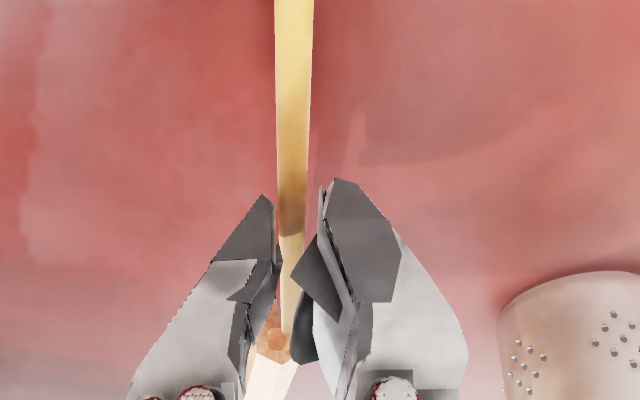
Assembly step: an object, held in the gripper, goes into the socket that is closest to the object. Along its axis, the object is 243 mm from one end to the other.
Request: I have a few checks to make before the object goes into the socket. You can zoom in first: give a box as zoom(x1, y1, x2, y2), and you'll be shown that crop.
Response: zoom(240, 260, 340, 360)
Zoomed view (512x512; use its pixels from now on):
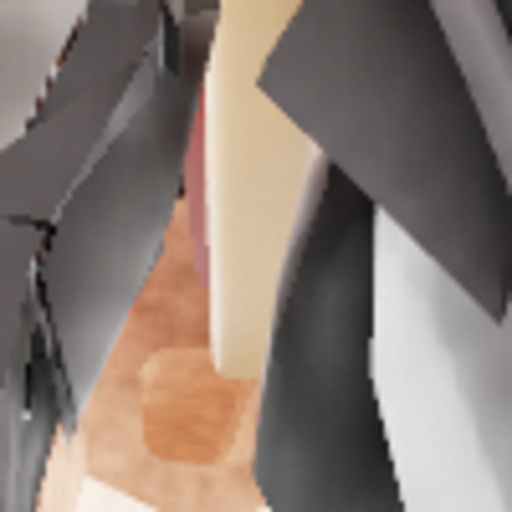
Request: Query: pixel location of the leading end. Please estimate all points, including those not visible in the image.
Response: (260, 337)
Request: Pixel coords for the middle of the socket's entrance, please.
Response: (201, 405)
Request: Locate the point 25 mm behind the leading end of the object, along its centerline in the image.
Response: (261, 201)
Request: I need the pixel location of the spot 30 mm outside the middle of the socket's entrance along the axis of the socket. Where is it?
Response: (270, 202)
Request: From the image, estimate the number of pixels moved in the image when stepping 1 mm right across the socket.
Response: 14.8
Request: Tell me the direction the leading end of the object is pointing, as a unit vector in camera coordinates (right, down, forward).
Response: [-0.04, 0.51, 0.86]
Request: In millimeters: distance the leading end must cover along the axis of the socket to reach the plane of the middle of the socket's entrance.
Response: 3.0 mm
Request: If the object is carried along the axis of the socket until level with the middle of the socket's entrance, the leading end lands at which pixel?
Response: (253, 356)
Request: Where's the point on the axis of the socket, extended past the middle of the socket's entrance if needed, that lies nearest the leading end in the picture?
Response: (207, 387)
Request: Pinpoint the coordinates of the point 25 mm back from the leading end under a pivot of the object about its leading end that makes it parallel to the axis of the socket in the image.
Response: (322, 165)
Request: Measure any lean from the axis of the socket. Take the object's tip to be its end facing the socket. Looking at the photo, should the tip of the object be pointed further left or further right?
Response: It should be pointed further left.
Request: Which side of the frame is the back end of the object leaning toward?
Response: Left
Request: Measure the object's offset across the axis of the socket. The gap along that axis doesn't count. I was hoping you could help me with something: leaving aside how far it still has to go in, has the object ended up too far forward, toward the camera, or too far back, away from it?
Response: back
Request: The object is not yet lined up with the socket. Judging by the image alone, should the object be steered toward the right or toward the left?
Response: Toward the left
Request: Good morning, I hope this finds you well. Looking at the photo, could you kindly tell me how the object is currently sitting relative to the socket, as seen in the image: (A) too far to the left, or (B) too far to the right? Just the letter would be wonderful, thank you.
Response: B
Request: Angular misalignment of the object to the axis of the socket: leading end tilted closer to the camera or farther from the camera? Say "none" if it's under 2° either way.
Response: farther
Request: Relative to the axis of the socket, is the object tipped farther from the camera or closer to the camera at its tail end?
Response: closer
